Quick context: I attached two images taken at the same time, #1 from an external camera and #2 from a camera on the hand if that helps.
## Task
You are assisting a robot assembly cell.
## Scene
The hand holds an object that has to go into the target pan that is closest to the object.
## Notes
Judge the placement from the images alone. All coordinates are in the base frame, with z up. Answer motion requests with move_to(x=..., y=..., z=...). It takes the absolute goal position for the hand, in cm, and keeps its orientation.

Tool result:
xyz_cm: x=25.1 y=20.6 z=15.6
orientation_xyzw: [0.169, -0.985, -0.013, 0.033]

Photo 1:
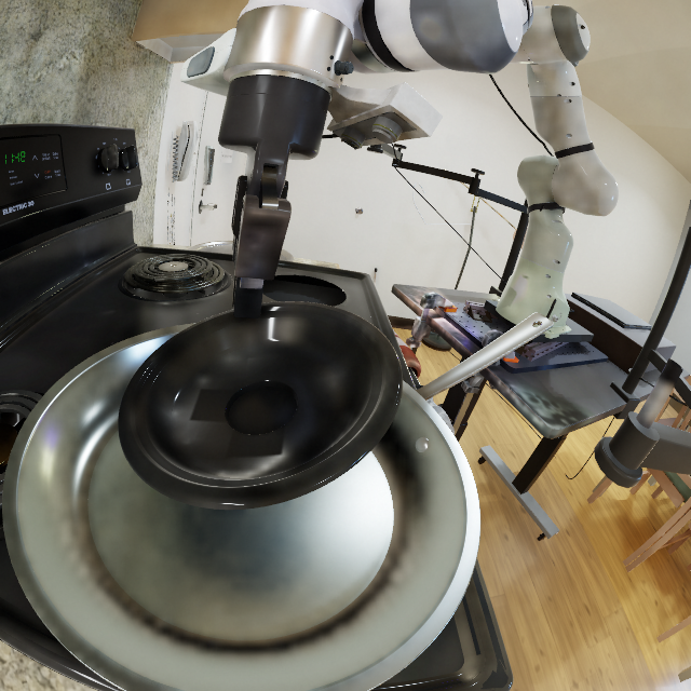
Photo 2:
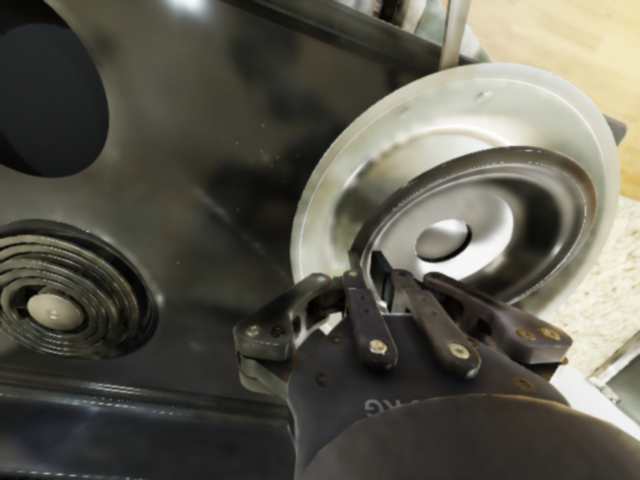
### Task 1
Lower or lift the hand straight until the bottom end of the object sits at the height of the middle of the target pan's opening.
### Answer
move_to(x=25.1, y=20.6, z=14.7)

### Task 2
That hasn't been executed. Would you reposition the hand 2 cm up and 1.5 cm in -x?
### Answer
move_to(x=23.6, y=20.6, z=17.6)
